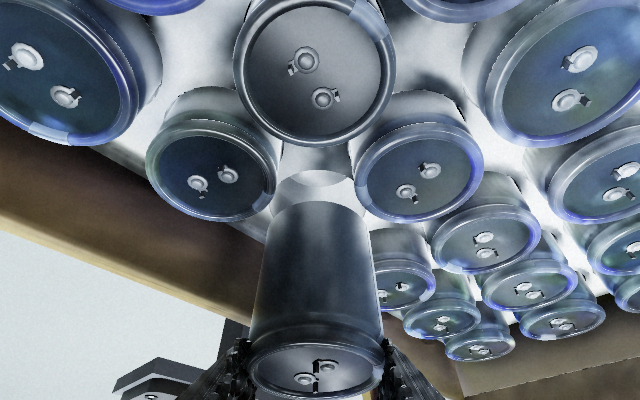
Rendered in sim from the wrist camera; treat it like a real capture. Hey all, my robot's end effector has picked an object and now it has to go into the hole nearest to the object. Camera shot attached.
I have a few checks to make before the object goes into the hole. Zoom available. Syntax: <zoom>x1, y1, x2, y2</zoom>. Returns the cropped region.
<zoom>150, 60, 490, 400</zoom>
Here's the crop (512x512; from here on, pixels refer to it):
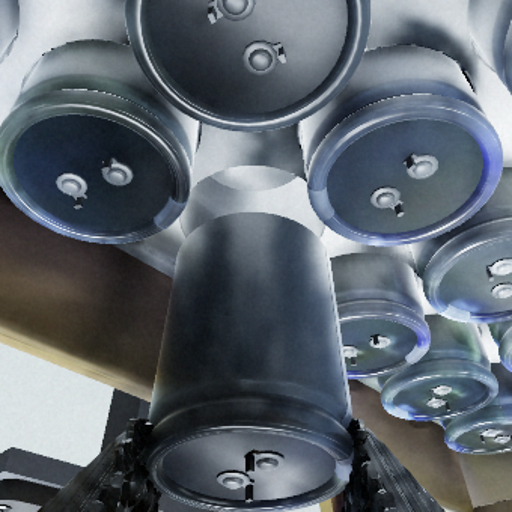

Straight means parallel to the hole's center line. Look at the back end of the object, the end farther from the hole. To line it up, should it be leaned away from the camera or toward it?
Away

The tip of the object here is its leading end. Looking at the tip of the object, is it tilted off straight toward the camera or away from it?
Away

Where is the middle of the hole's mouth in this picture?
(253, 222)

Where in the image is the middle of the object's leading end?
(253, 266)

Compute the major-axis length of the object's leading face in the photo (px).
153 px

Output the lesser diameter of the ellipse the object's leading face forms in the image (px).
104 px

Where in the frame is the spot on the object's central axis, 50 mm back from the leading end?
(250, 476)

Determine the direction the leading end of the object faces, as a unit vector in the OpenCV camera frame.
[0.01, -0.65, 0.76]

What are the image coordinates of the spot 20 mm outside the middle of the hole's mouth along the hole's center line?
(252, 281)

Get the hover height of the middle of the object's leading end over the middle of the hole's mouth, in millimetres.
14.9 mm

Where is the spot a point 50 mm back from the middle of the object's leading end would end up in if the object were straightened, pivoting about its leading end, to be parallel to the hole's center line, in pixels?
(250, 484)

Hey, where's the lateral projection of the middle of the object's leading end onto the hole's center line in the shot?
(252, 265)

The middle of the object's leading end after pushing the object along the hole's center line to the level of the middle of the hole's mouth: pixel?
(253, 223)
